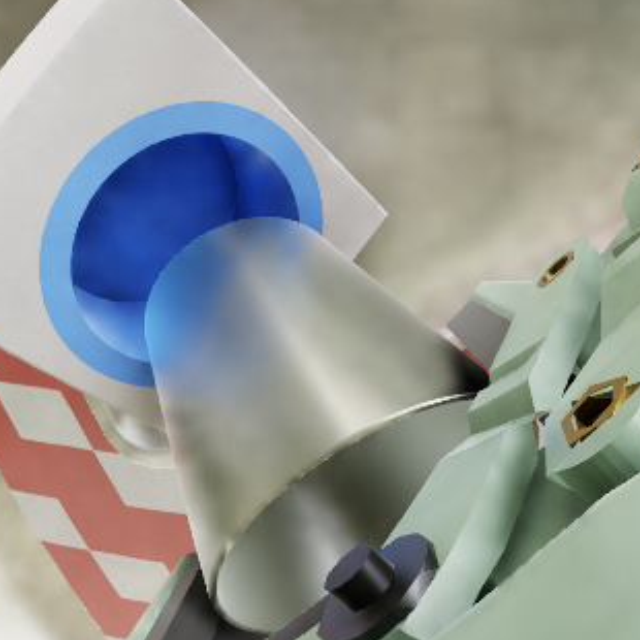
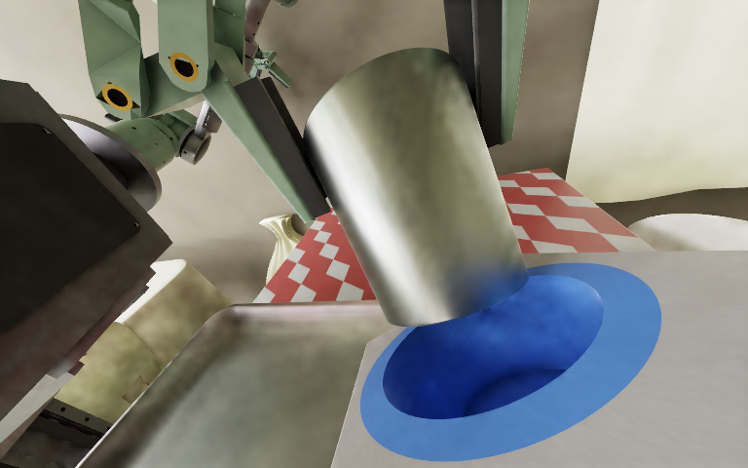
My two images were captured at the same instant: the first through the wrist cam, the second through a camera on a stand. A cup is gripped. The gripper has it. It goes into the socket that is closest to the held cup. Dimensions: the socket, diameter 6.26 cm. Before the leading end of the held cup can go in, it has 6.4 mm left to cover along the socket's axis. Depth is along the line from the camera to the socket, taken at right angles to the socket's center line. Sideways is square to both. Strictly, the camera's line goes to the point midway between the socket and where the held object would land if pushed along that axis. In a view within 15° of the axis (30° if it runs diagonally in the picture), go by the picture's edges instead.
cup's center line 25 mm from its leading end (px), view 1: (283, 369)
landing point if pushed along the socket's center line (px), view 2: (460, 309)
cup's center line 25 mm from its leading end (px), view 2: (426, 234)

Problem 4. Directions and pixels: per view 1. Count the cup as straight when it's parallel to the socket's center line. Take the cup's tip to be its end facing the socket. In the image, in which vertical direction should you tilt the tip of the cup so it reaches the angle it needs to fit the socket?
Down

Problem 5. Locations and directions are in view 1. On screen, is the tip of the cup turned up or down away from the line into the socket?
up
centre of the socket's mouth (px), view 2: (471, 328)
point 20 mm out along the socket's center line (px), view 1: (228, 289)
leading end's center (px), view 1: (246, 309)

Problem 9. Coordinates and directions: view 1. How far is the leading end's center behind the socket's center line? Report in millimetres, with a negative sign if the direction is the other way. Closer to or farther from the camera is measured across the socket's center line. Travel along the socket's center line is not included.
+19.2

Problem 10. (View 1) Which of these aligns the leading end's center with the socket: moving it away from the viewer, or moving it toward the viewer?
toward
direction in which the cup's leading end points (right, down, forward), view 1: [-0.37, -0.41, 0.83]
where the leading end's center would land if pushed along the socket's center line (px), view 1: (235, 298)
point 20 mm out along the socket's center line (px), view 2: (435, 270)
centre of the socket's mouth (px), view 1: (192, 255)
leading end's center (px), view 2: (451, 294)

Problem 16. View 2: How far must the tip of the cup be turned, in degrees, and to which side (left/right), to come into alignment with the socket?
10 degrees, right
